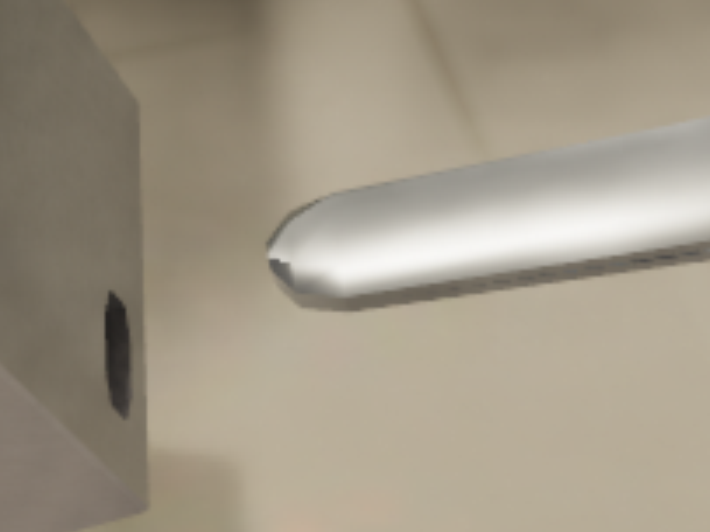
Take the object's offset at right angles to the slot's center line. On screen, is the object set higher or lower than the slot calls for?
higher
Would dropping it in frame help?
Yes
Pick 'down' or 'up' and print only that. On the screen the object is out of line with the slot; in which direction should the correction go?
down
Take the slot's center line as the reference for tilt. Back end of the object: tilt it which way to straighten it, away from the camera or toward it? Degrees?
Toward the camera, 9°
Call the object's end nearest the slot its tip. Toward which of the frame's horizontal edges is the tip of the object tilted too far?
Toward the top edge
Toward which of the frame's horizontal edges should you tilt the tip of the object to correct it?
Toward the bottom edge
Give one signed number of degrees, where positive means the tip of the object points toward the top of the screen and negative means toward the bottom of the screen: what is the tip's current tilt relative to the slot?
8
